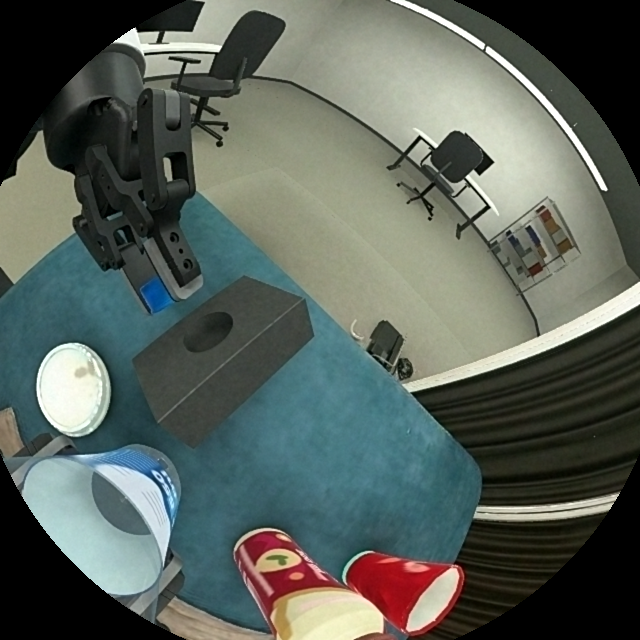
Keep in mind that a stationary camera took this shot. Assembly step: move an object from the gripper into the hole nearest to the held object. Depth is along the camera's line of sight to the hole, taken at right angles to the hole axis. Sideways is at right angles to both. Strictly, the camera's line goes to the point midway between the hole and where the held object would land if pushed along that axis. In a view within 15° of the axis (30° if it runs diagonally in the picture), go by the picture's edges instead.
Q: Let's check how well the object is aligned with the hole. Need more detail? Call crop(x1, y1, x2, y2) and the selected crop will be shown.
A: crop(140, 240, 270, 370)
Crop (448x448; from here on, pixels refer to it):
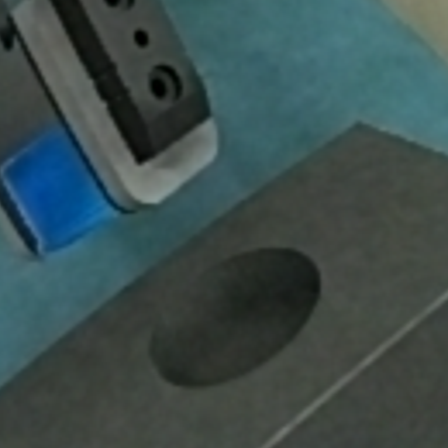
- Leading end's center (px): (115, 206)
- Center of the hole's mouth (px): (232, 312)
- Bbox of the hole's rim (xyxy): [149, 247, 321, 387]
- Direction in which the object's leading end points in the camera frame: [0.38, 0.81, 0.44]
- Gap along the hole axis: 20.4 mm
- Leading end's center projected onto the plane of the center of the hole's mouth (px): (166, 291)
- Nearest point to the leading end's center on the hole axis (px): (179, 219)
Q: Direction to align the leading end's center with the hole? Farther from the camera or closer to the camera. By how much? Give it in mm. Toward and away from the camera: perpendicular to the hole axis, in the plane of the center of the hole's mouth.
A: 19.2 mm closer
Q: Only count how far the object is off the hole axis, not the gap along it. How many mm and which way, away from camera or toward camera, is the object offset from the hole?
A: 19.2 mm away from the camera.
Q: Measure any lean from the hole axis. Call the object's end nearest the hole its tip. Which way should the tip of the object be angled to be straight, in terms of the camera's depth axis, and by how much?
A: Away from the camera, 18.3°
